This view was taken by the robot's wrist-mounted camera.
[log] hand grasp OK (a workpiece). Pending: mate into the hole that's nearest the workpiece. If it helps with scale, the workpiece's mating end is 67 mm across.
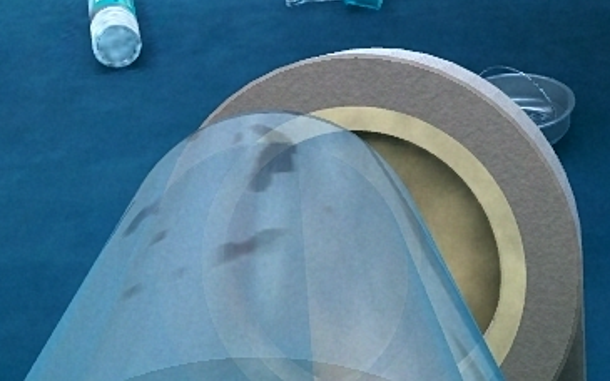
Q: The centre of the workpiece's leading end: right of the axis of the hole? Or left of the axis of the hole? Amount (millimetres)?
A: left, 13 mm
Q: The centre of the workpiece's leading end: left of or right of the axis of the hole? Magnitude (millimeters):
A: left, 13 mm
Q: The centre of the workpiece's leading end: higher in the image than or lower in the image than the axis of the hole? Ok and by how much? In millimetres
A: higher, 10 mm
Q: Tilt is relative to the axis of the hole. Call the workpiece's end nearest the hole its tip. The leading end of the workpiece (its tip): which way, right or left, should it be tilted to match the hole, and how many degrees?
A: Right, 14°
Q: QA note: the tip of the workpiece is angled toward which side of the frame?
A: Left
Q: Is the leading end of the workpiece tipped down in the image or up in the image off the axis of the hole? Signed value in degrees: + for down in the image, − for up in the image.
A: -2
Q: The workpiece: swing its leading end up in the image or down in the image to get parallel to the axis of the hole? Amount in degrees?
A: down, 2°
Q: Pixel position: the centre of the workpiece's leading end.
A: (272, 255)
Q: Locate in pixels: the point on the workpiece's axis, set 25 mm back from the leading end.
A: (271, 287)
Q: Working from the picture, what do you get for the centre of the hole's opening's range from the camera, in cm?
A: 30.3 cm
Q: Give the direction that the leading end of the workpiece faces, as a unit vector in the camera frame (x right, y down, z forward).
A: [0.00, -0.08, 1.00]
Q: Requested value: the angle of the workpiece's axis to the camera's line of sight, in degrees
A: 15°
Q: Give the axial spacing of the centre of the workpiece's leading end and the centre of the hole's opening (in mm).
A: 33 mm
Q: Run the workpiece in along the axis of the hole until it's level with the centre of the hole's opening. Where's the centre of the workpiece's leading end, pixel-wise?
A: (305, 227)
